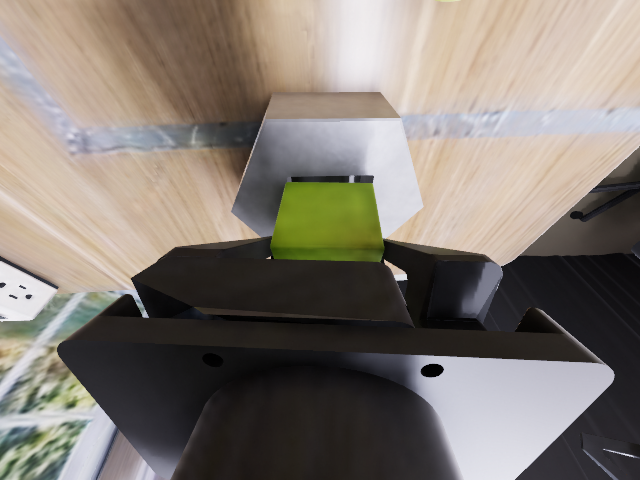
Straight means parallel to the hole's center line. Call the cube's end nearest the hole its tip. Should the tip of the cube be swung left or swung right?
It should be swung left.

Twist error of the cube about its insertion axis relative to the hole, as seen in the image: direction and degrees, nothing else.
counterclockwise 2°

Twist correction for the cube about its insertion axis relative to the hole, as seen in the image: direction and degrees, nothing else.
clockwise 2°

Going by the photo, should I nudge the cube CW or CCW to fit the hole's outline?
Nudge it 2° CW.
